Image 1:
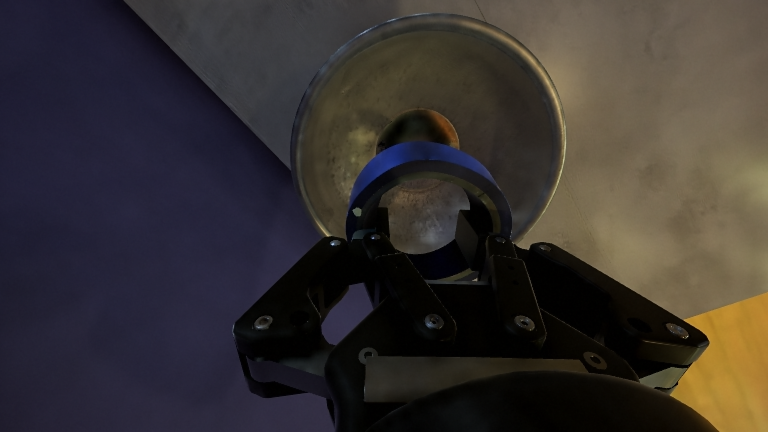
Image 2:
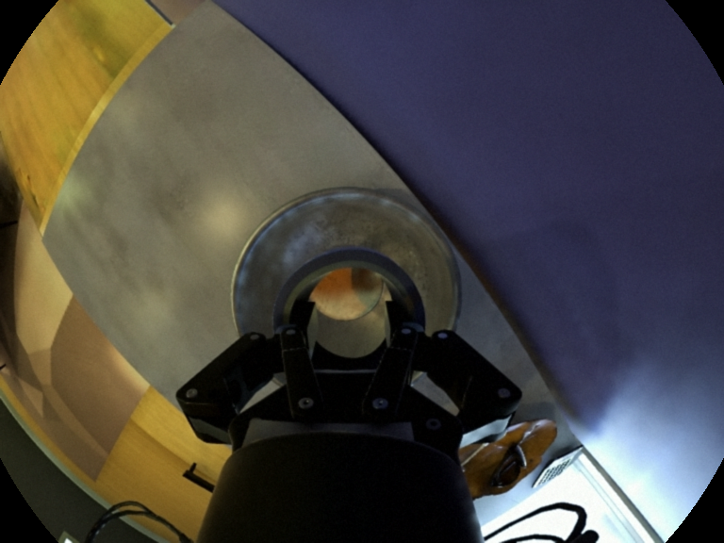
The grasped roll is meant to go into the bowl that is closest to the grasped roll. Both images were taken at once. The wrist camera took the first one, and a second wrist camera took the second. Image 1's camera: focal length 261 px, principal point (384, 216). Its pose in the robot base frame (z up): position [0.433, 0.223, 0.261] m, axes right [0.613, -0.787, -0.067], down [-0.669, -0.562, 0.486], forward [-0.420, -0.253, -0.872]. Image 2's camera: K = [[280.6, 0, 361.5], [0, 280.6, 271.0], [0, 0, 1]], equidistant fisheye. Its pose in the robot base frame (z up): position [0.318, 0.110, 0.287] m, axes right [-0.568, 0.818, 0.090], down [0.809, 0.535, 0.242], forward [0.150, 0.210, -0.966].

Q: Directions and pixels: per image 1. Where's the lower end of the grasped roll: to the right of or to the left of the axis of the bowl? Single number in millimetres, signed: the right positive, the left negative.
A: -2.3

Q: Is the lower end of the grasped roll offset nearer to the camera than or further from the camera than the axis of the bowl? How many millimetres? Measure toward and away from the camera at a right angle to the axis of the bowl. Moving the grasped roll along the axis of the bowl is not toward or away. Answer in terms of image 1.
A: 10.0 mm further

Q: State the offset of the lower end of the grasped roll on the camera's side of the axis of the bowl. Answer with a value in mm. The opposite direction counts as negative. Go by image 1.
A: -10.0

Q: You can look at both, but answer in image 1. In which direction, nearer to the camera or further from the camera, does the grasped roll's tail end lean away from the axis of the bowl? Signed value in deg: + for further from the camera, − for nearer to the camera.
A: 5.0
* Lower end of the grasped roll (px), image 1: (422, 213)
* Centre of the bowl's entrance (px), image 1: (420, 179)
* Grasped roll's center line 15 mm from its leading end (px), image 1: (423, 226)
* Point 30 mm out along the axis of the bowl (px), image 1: (423, 196)
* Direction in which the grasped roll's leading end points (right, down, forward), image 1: [0.06, -0.56, 0.83]
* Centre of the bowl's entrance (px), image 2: (348, 312)
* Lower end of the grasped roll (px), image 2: (350, 317)
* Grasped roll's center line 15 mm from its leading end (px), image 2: (351, 324)
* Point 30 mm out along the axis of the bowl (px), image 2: (350, 328)
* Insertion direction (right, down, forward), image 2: [-0.09, -0.24, 0.97]
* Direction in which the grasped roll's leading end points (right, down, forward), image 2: [-0.08, -0.16, 0.98]
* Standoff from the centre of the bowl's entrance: 33.6 mm
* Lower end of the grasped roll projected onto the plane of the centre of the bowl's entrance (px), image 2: (348, 300)
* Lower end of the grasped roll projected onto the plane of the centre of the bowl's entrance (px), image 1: (419, 192)
